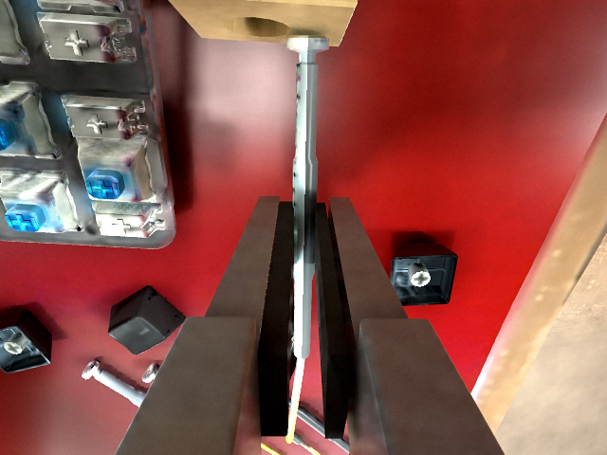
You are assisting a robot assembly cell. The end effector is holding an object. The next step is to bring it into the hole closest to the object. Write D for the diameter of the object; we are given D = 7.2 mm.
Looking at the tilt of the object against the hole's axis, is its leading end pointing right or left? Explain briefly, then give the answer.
Leading end at (307, 35)
50 mm back along its center line: (299, 292)
If it were straight, that would be at (292, 318)
The difference has a component of 8.9 px right
At about 4.93 px/mm, that's 8.9 / 4.93 = 1.8 mm
Its back end leans asin(1.8 / 50) = 2° that way, so its leading end points left
Answer: left
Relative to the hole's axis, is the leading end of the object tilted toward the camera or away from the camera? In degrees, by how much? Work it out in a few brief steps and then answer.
If it were straight, the object would be seen about 76° from end-on
It's seen about 88° from end-on
Its back end leans 88 - 76 = 12° away from the camera, so its leading end points toward the camera
Answer: 12 deg toward
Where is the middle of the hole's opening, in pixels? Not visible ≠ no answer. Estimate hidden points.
(257, 27)
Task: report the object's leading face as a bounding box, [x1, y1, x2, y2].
[286, 34, 329, 36]
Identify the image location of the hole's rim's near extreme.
(255, 17)
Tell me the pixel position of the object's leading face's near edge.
(309, 34)
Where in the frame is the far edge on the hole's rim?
(258, 36)
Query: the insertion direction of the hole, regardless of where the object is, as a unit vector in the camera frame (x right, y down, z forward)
[0.06, -0.98, -0.20]
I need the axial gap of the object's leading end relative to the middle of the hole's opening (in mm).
0.7
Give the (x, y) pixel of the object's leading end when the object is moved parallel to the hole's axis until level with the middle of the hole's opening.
(307, 31)
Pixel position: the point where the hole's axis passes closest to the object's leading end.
(257, 32)
